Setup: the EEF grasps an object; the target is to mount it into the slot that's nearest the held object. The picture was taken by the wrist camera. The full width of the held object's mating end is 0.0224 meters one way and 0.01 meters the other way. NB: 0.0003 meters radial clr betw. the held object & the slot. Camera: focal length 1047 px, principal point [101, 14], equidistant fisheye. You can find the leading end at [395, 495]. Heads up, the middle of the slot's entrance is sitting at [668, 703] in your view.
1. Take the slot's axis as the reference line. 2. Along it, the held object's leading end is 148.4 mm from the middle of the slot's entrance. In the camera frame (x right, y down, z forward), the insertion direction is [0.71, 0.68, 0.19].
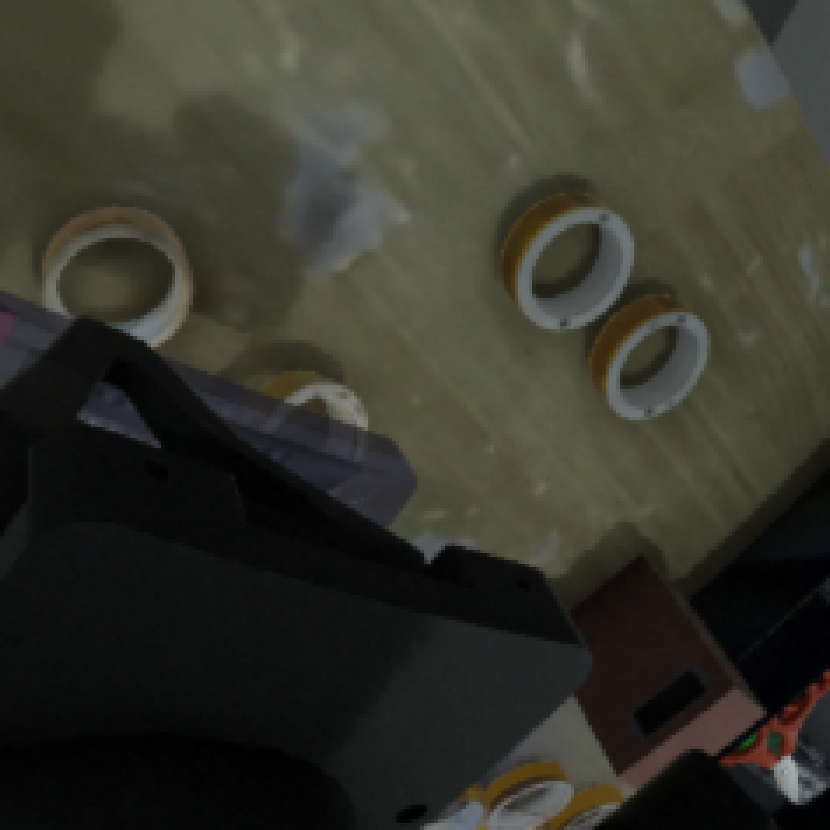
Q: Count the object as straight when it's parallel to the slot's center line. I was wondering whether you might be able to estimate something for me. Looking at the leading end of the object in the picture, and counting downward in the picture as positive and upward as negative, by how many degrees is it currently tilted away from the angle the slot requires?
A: -17°
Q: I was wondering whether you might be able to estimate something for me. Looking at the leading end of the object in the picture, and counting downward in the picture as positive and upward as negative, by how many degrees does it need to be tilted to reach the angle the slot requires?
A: +17°
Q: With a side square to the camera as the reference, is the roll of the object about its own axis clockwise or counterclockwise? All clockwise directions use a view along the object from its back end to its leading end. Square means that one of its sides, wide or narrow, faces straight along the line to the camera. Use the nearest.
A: clockwise
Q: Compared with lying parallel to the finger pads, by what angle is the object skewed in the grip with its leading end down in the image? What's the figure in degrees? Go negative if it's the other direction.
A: 0
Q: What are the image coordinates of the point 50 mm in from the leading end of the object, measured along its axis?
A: [200, 433]
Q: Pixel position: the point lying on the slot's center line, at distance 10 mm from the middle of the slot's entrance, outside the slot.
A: [656, 693]
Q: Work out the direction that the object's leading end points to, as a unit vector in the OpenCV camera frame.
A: [0.88, 0.43, 0.20]
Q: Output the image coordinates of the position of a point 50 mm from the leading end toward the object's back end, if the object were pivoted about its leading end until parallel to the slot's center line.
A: [245, 373]
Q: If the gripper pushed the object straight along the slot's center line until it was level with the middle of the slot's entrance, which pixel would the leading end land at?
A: [669, 703]
